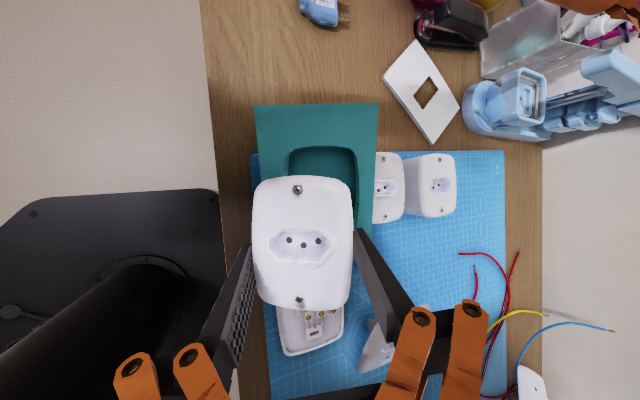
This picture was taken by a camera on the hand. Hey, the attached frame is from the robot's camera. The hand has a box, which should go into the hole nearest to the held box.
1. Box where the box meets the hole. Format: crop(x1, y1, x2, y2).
crop(210, 90, 480, 360)
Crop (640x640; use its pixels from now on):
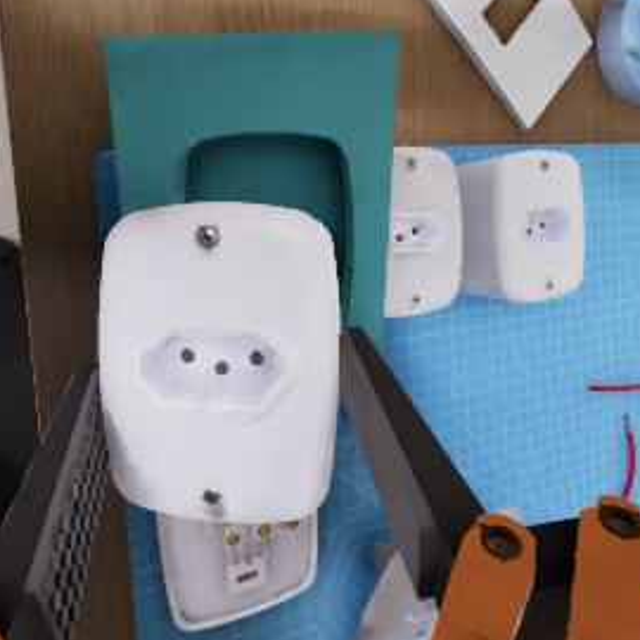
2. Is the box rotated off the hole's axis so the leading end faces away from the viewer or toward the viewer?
Away
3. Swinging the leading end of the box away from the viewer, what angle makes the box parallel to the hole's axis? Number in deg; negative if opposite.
-12
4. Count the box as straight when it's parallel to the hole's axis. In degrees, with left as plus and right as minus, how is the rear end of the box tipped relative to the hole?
+10°
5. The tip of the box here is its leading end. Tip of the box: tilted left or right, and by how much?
Right by 10°
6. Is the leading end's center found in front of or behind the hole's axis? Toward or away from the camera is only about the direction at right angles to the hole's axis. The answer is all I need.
Behind
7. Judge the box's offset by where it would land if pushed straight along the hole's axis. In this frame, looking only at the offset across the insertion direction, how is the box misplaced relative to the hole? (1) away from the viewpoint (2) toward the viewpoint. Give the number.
1
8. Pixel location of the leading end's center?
(249, 330)
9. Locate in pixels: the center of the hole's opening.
(264, 252)
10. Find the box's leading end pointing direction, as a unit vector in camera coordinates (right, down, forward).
[0.18, -0.07, 0.98]
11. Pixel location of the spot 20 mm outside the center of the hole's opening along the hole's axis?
(262, 271)
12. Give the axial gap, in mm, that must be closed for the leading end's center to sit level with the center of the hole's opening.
Can't tell exactly from this far: probably 2 to 22 mm. A closer look would settle it.
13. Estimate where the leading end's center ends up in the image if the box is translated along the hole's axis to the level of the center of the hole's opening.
(251, 313)
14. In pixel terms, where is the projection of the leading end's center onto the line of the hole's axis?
(263, 265)
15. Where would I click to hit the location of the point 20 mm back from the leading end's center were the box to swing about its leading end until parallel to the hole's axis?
(245, 359)
